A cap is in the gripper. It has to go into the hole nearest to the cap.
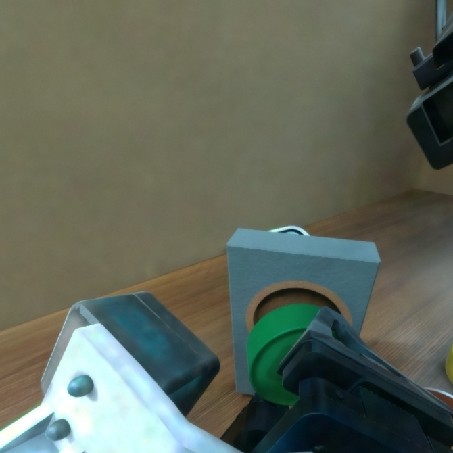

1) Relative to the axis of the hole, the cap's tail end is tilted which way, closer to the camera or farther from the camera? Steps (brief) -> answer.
Leading end at [295, 344]
10 mm back along its center line: [298, 354]
If it were straight, that would be at [293, 355]
The difference has a component of 1.1 px closer to the camera
At about 1.06 px/mm, that's 1.1 / 1.06 = 1.0 mm
Its tail end leans asin(1.0 / 10) = 6° that way, so its leading end points farther from the camera
Answer: closer
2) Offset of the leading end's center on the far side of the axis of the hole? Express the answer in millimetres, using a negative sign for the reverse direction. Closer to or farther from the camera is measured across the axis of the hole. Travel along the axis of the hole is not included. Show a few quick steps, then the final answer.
Leading end at [295, 344], hole at [297, 325]
Gap along the axis ≈ 19.7 mm
Pushed straight in, it lands at [297, 326]
Its miss has a component of 0.2 px farther from the camera
Scale that way ≈ 1.01 px/mm
Offset = 0.2 / 1.01 = 0.2 mm
Answer: 0.2
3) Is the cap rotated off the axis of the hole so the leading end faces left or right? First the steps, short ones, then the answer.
Leading end at [295, 344]
10 mm back along its center line: [298, 354]
If it were straight, that would be at [293, 355]
The difference has a component of 4.2 px right
At about 1.51 px/mm, that's 4.2 / 1.51 = 2.8 mm
Its tail end leans asin(2.8 / 10) = 16° that way, so its leading end points left
Answer: left
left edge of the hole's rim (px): [253, 319]
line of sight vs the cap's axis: 41°
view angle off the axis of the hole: 41°
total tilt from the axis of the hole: 17°
